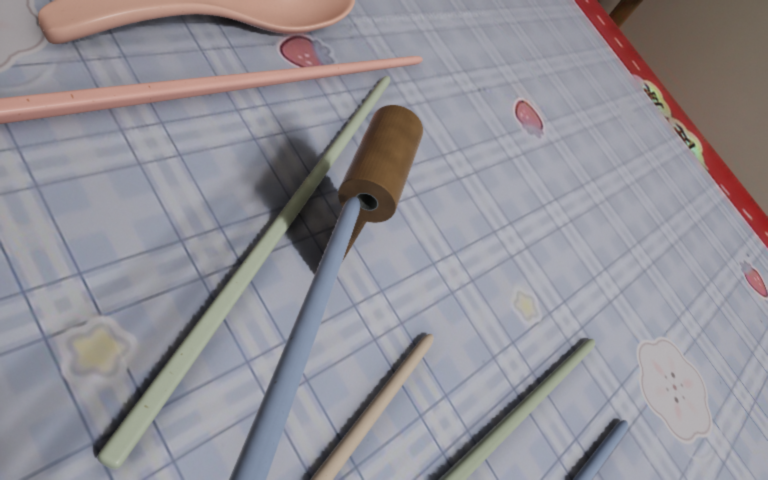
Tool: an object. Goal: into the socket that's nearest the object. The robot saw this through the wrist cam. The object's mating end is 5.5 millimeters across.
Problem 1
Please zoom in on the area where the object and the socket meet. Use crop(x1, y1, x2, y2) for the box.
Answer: crop(300, 140, 410, 250)
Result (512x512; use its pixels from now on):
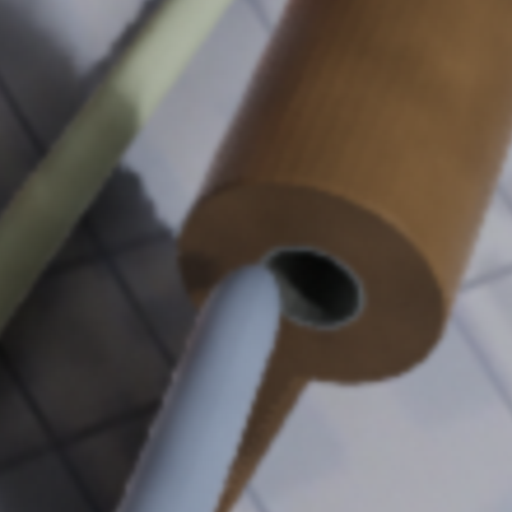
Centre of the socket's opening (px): x=309, y=288
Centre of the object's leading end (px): x=258, y=272
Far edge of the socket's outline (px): x=296, y=319
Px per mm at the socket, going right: 14.3
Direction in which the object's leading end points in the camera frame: [0.16, -0.60, 0.78]
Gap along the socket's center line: 2.0 mm
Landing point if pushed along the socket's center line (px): x=267, y=251
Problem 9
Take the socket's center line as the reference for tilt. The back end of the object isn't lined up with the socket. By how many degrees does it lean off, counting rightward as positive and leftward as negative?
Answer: +1.6°
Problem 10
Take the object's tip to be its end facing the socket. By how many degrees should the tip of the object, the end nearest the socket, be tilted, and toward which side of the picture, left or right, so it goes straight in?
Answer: 1.6° to the right
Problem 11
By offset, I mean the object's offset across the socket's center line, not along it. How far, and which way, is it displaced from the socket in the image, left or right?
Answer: 3.7 mm left
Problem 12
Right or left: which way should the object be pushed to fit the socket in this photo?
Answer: It should be pushed to the right.
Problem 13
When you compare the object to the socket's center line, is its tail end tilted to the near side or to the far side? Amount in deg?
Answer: Near side, 13.6°
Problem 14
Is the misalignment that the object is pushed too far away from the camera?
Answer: No
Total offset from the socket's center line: 4.1 mm
